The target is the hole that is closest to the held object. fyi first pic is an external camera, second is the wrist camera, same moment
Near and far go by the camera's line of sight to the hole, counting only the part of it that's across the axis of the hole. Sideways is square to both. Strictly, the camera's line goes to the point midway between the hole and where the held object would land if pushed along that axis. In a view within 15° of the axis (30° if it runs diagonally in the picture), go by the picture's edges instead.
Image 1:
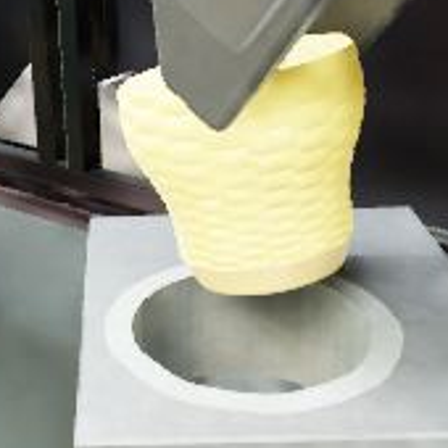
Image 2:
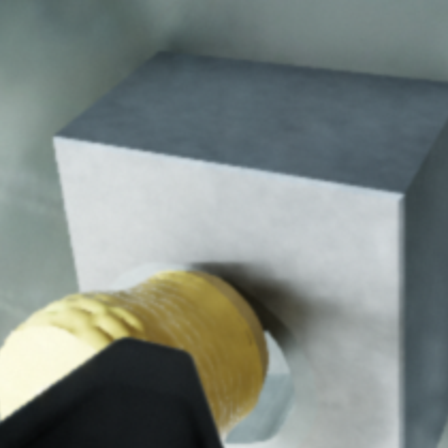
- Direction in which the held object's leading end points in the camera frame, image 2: [0.64, -0.28, 0.71]
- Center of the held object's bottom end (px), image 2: (212, 334)
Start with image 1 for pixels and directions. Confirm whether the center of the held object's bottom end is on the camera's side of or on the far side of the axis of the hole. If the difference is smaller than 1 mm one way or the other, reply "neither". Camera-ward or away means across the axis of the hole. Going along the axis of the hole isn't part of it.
Far side
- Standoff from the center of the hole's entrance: 4.0 mm
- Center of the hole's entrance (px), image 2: (202, 365)
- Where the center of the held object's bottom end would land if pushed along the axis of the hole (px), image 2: (221, 320)
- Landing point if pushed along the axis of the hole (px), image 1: (270, 287)
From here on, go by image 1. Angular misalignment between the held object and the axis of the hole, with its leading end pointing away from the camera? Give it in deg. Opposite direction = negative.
-6
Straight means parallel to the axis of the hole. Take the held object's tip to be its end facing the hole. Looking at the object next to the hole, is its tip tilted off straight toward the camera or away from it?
Its tip is tilted off toward the camera.
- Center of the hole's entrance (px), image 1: (249, 324)
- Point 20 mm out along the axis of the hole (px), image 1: (252, 208)
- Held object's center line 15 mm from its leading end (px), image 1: (254, 182)
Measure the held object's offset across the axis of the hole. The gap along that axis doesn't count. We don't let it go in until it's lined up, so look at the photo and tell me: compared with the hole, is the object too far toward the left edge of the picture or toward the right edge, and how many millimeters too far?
Toward the right edge, 3.2 mm
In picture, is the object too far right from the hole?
Yes
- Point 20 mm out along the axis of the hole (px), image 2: (151, 437)
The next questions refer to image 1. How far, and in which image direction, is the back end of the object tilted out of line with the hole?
12° to the left
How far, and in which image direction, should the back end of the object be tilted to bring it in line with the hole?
12° to the right
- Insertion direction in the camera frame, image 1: [0.05, 0.92, 0.39]
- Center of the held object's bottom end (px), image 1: (270, 266)
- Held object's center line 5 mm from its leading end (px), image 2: (195, 346)
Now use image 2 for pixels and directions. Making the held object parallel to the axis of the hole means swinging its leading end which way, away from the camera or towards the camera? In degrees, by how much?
1° towards
